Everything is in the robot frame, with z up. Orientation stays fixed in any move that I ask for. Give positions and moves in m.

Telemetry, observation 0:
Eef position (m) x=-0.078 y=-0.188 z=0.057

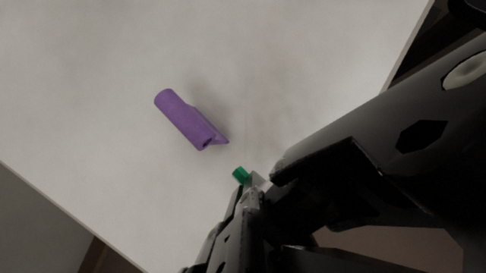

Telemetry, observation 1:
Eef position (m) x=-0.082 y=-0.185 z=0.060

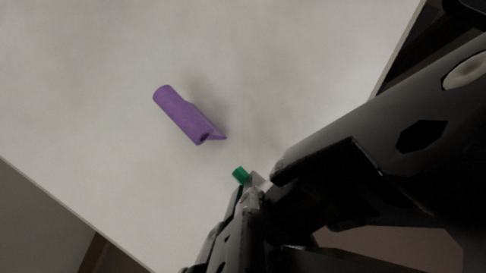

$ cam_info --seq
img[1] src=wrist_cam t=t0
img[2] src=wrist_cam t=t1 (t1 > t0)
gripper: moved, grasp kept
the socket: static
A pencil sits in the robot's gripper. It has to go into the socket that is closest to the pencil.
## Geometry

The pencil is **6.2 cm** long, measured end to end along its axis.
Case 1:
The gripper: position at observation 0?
x=-0.078 y=-0.188 z=0.057
